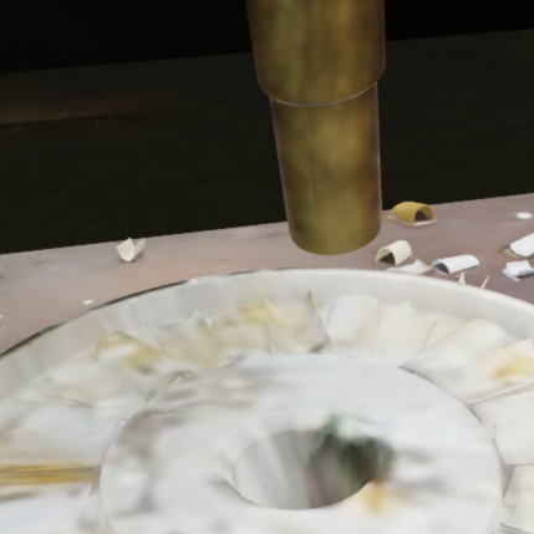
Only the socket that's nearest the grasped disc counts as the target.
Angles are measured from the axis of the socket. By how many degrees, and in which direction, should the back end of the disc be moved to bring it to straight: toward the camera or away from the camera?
12°, away from the camera

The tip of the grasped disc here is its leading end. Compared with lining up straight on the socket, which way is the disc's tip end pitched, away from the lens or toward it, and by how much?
Away from the lens, 12°

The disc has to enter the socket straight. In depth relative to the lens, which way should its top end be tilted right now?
Away from the lens

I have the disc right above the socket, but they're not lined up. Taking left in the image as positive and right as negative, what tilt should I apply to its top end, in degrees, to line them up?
-5°

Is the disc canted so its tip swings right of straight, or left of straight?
Right

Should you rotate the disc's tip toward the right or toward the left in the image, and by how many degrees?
Toward the left, 5°

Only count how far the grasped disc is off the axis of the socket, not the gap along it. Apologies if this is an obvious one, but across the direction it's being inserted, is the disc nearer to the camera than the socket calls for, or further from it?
further

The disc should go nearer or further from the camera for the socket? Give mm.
Nearer, 8 mm.

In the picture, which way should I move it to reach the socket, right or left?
left
